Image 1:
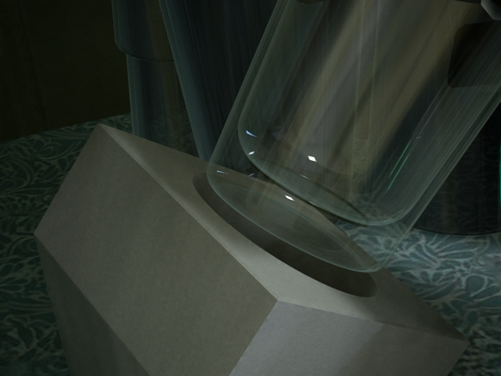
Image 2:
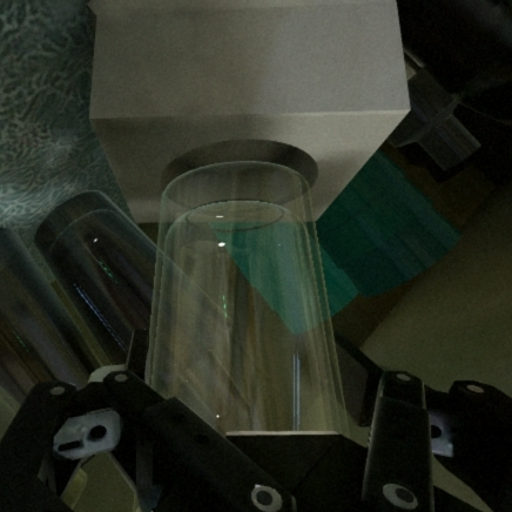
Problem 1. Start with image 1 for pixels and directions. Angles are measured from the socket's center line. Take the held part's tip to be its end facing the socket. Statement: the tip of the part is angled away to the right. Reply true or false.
true
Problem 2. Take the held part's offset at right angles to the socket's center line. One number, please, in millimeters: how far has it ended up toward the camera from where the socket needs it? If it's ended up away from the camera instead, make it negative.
-1.8 mm
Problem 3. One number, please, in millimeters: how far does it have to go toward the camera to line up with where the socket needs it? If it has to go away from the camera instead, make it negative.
+1.8 mm
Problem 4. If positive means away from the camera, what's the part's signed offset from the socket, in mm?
+1.8 mm
